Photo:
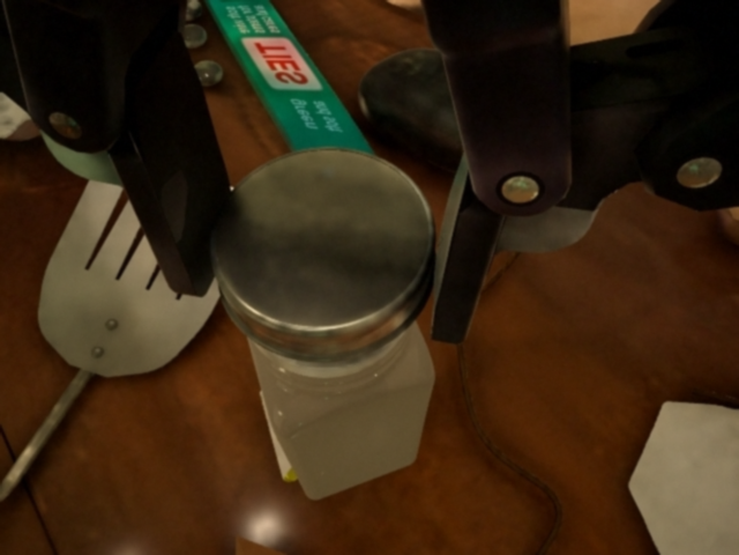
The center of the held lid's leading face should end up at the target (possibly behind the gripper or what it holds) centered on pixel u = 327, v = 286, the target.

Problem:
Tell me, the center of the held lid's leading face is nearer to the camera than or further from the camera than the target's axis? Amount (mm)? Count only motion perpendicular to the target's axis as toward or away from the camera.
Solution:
nearer, 0.5 mm

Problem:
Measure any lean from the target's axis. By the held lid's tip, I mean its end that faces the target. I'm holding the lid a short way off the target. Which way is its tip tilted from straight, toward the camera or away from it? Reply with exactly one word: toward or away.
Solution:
away

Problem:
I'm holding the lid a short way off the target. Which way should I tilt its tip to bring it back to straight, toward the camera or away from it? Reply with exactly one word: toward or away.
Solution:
toward
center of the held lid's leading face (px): (327, 261)
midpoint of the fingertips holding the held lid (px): (324, 284)
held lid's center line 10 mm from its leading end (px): (322, 233)
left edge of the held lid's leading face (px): (217, 274)
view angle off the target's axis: 32 degrees
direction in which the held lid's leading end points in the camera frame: [0.02, 0.50, 0.86]
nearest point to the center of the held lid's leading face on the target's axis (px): (324, 259)
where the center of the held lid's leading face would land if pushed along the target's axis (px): (330, 287)
